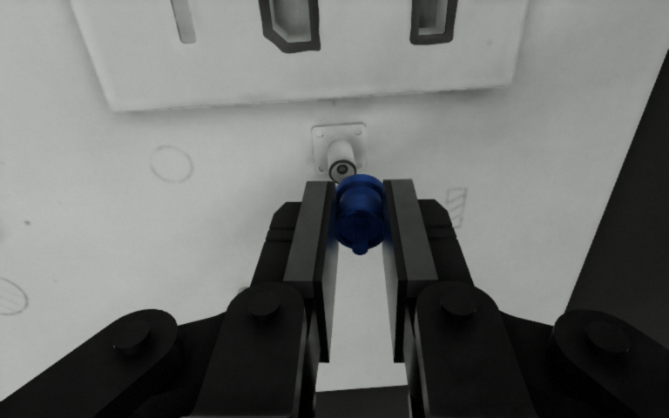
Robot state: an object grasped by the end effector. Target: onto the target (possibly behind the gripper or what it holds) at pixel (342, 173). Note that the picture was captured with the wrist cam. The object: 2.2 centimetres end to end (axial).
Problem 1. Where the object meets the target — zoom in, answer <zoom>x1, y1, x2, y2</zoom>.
<zoom>300, 110, 440, 250</zoom>
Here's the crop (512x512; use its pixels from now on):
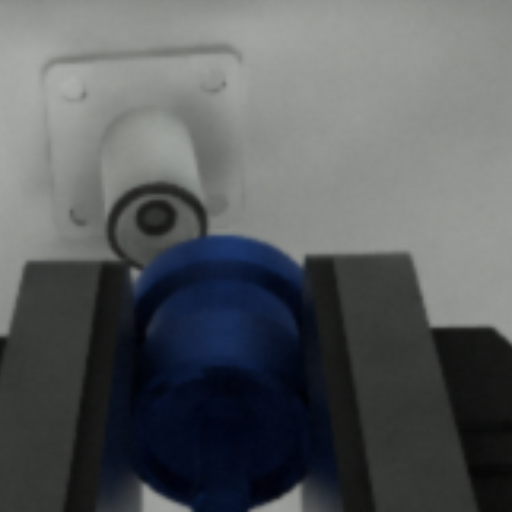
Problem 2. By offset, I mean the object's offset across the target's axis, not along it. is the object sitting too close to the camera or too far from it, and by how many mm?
too far from the camera, 0.7 mm
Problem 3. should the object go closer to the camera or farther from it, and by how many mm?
closer to the camera, 0.7 mm
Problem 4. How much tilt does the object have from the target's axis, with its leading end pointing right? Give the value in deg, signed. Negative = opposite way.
6
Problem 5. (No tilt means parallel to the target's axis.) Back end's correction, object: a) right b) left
a
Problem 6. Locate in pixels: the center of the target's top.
(157, 231)
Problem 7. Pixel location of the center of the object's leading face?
(222, 313)
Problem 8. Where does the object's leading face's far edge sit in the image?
(234, 390)
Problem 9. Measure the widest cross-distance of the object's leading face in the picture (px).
193
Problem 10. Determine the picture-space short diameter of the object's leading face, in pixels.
159
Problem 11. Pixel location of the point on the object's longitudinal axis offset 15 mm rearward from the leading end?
(223, 439)
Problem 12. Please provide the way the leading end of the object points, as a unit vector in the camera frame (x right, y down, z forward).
[0.05, -0.59, 0.81]
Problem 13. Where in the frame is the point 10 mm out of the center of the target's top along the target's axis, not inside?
(166, 294)
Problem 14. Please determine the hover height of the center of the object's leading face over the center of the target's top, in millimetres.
12.9
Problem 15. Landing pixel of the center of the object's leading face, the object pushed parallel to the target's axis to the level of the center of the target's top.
(205, 230)
